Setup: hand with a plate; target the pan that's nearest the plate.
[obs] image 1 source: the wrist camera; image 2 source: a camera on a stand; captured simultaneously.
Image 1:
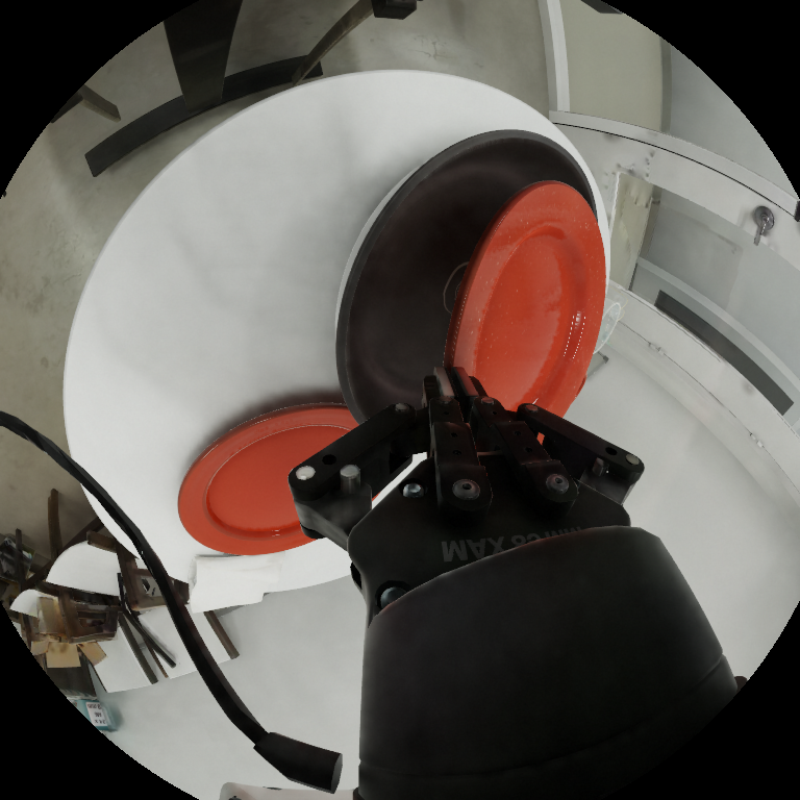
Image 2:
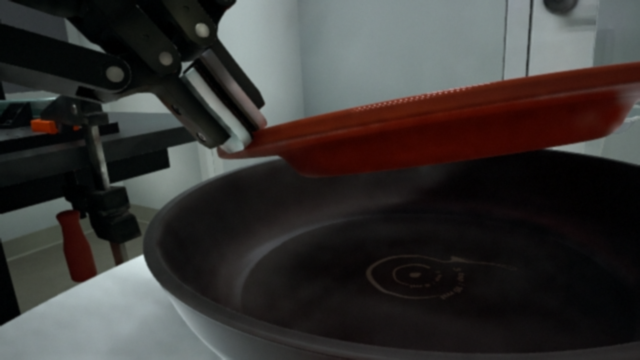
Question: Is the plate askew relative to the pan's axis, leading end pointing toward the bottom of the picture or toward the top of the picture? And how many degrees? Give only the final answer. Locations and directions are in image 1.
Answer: 13.4° down

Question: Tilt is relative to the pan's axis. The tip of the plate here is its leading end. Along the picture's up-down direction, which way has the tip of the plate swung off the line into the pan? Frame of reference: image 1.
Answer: Downward

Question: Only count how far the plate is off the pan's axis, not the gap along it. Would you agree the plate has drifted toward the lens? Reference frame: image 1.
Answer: No

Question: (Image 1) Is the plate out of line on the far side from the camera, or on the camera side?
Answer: On the far side from the camera, 15.0 mm.

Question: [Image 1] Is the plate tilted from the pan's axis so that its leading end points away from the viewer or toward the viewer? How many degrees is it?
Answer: 2.3° away
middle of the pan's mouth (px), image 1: [507, 317]
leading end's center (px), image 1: [531, 332]
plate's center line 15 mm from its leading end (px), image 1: [546, 337]
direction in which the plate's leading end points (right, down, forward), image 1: [-0.59, -0.41, 0.70]
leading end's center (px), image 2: [444, 157]
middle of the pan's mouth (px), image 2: [421, 193]
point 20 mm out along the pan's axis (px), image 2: [421, 161]
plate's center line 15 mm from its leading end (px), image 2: [440, 132]
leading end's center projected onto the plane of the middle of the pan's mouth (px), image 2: [443, 190]
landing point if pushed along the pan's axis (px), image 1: [515, 321]

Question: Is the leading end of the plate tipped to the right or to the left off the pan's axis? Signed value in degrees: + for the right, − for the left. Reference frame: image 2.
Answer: +8.0

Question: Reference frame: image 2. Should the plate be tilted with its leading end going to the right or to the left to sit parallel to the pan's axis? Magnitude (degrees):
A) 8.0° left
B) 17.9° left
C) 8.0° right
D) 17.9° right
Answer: A
